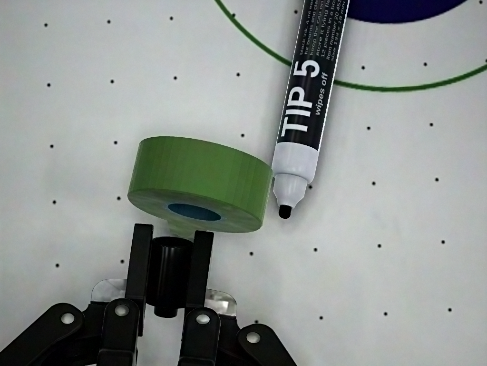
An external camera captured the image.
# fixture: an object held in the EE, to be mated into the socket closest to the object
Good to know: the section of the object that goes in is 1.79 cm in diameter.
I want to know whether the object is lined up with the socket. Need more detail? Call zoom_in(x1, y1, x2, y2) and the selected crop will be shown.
zoom_in(80, 156, 290, 366)
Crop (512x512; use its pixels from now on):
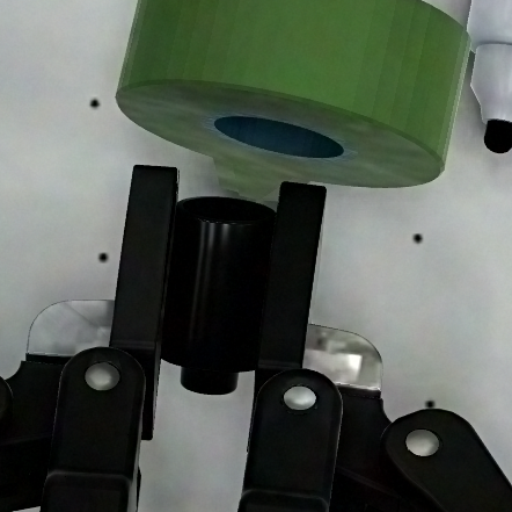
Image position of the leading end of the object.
(226, 209)
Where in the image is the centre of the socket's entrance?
(278, 137)
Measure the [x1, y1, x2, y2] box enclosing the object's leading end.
[173, 195, 279, 223]
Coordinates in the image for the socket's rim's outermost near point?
(282, 122)
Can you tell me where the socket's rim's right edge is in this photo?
(343, 152)
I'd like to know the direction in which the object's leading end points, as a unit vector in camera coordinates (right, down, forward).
[0.11, -0.97, -0.21]
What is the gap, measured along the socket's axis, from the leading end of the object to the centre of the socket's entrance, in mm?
13 mm
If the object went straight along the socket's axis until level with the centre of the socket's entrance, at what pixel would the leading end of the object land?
(244, 127)
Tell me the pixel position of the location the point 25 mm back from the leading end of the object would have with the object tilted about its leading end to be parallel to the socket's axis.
(190, 369)
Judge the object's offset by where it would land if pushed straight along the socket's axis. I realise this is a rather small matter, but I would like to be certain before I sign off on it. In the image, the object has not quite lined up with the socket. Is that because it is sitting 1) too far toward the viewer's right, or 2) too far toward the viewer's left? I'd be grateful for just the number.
2
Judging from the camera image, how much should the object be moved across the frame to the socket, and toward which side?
5 mm toward the right
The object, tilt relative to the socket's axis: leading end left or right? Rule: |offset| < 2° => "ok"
Left
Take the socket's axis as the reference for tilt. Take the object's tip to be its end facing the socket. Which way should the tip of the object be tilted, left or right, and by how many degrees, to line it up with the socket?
Right, 7 degrees
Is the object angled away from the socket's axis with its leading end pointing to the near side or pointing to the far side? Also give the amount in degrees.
Near side, 26°
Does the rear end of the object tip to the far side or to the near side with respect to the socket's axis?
Far side
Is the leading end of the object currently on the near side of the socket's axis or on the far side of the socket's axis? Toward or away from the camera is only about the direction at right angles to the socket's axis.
Near side
